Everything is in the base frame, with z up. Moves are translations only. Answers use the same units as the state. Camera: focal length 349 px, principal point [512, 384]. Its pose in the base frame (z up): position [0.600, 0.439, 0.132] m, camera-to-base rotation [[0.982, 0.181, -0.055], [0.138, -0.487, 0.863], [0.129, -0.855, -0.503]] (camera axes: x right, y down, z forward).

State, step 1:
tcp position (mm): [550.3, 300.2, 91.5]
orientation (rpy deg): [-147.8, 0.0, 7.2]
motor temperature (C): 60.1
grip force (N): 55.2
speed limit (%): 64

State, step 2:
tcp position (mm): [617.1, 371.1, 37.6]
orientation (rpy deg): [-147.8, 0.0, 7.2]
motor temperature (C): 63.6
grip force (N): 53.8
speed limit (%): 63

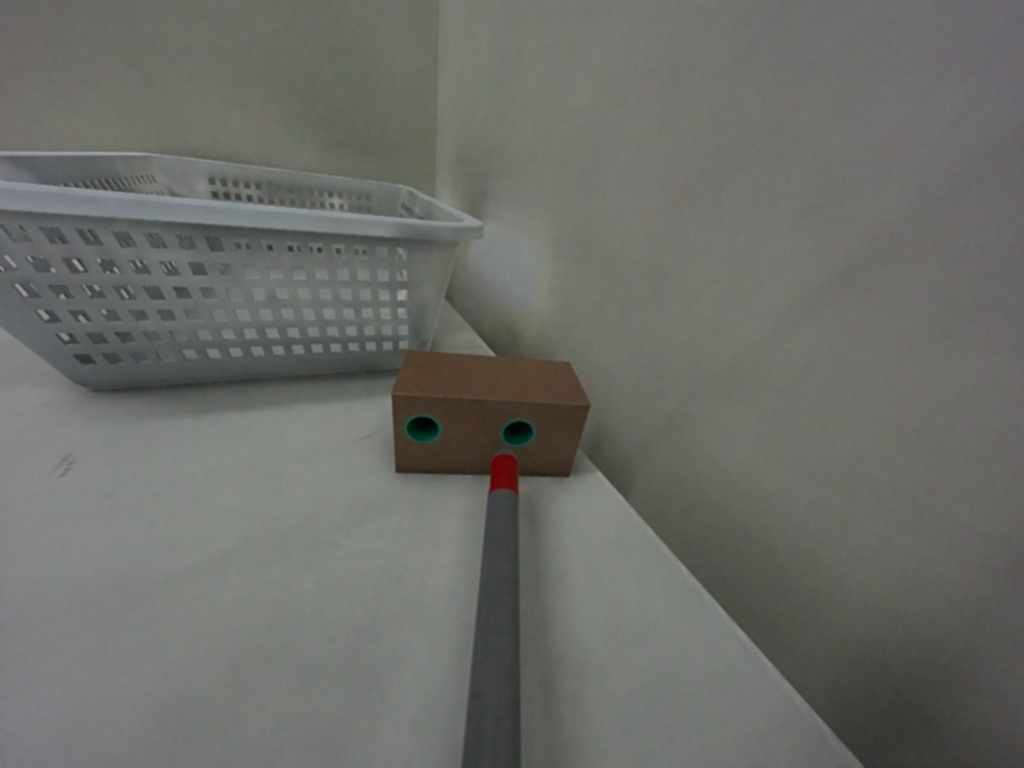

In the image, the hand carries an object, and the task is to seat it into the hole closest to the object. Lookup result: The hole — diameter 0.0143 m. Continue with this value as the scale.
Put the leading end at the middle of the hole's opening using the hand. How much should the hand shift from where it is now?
[3.7, 15.6, 0.5]

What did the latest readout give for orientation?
[-147.8, 0.0, 7.2]
